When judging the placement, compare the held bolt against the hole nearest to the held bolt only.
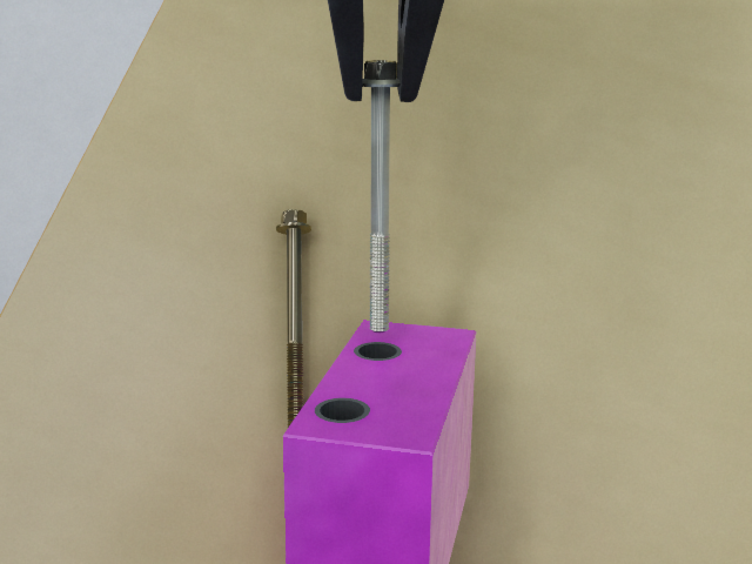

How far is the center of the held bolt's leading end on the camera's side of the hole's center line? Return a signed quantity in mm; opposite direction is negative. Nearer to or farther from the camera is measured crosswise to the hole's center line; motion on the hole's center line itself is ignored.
-4
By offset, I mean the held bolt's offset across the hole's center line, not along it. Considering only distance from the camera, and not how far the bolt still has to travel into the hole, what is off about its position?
It is too far from the camera
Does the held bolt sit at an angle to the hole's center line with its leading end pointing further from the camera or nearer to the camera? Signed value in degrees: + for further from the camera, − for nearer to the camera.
-1.3
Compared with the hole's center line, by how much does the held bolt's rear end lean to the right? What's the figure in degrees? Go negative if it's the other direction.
-0.3
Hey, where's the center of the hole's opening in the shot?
(377, 351)
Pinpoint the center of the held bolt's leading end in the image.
(379, 330)
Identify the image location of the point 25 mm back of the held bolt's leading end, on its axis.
(379, 230)
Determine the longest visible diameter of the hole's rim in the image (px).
39 px
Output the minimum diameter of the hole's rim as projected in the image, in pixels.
15 px
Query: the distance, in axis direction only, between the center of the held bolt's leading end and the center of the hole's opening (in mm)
4 mm
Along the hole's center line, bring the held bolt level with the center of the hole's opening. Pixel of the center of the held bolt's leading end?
(379, 345)
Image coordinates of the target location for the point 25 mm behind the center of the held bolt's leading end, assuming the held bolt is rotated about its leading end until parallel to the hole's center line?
(380, 231)
